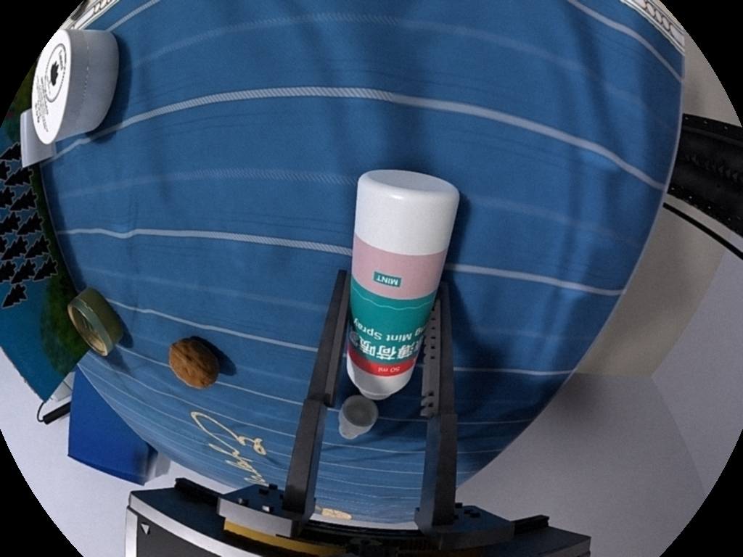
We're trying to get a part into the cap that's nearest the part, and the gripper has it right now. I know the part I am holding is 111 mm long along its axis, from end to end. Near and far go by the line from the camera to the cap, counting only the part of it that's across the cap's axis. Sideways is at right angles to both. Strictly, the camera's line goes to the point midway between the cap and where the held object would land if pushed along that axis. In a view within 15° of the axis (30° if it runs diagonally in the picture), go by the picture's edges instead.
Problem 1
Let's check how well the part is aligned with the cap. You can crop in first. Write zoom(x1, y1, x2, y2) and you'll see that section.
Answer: zoom(300, 290, 510, 500)
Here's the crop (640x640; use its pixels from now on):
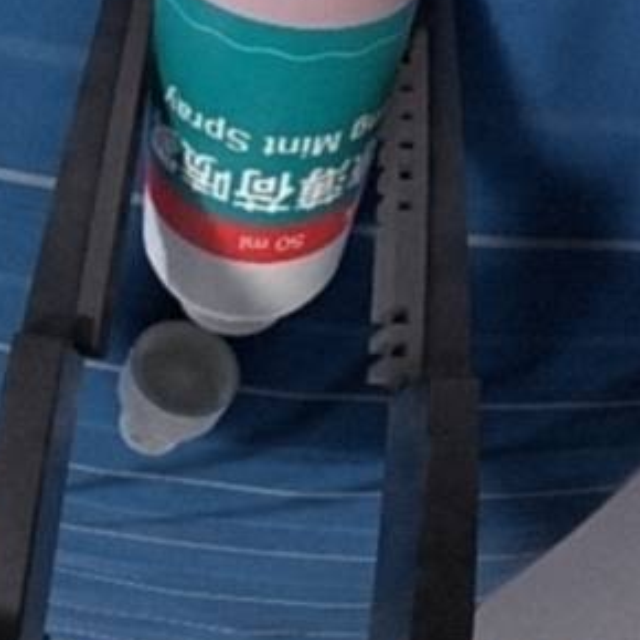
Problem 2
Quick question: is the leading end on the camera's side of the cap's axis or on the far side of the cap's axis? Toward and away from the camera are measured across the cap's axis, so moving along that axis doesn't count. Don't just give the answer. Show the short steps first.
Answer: Leading end at (232, 288), cap at (185, 367)
Gap along the axis ≈ 35.2 mm
Pushed straight in, it lands at (183, 373)
Its miss has a component of 6.1 px towards the camera
Scale that way ≈ 3.83 px/mm
Offset = 6.1 / 3.83 = 1.6 mm
Answer: camera's side
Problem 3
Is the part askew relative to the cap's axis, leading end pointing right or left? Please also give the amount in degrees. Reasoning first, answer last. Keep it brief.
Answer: Leading end at (232, 288)
50 mm back along its center line: (268, 91)
If it were straight, that would be at (336, 101)
The difference has a component of 63.5 px left
At about 6.88 px/mm, that's 63.5 / 6.88 = 9.2 mm
Its rear end leans asin(9.2 / 50) = 11° that way, so its leading end points right
Answer: 11 degrees right
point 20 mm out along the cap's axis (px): (212, 322)
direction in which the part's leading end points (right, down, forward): [-0.09, 0.83, 0.55]
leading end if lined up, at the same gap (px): (235, 282)
